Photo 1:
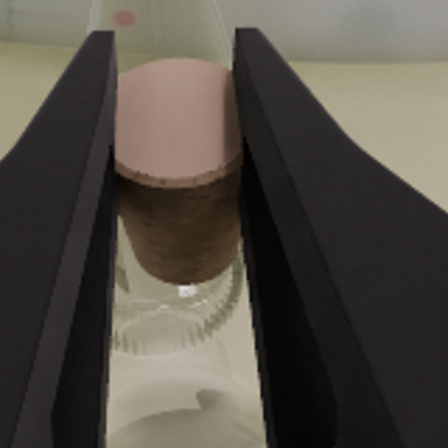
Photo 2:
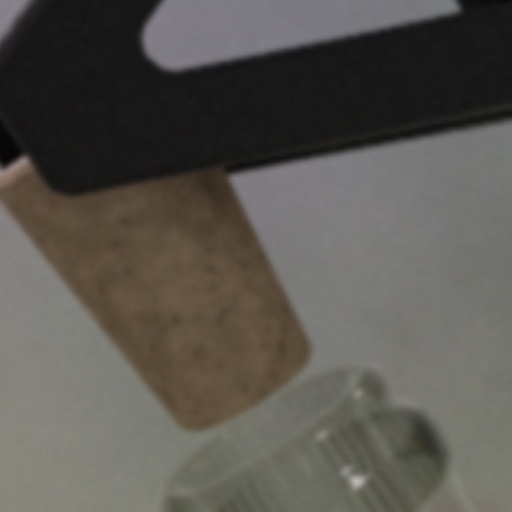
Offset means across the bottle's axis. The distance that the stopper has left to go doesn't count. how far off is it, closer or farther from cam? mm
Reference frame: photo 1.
closer, 3 mm

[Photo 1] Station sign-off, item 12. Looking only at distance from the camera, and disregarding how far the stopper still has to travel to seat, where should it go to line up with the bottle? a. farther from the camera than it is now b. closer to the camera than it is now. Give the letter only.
a

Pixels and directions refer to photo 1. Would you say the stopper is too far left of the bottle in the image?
No

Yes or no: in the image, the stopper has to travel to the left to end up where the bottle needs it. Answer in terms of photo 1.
Yes

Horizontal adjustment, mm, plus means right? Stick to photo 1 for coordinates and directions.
-6 mm
